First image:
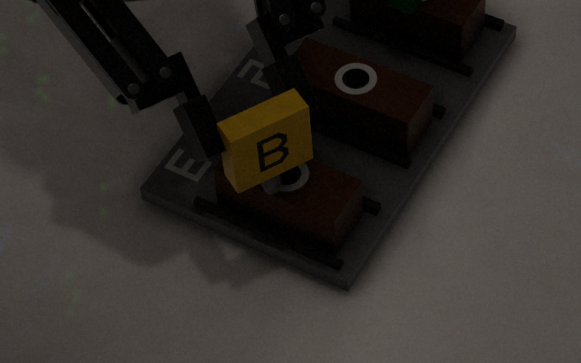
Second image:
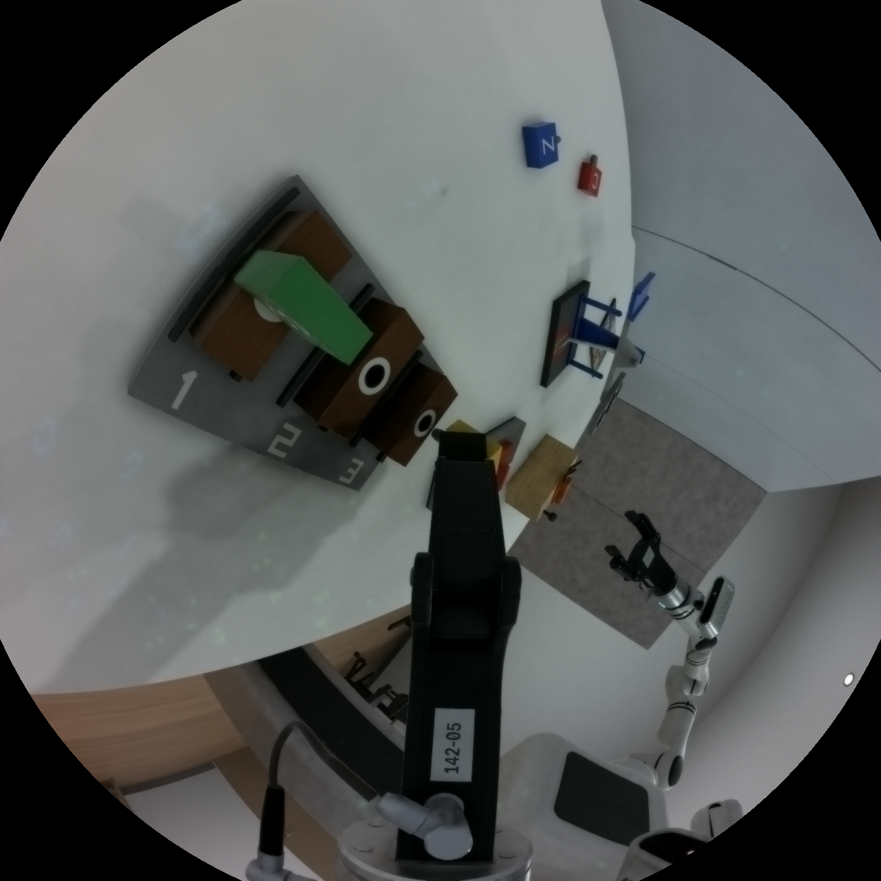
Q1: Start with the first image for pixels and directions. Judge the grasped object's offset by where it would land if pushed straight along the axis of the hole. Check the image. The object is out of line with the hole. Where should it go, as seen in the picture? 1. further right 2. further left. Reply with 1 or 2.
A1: 1
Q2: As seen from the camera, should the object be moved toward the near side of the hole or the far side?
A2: far
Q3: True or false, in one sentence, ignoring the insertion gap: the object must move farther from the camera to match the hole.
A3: True, it must move farther from the camera.
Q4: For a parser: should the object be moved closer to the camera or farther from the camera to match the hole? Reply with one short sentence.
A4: It should be moved farther from the camera.
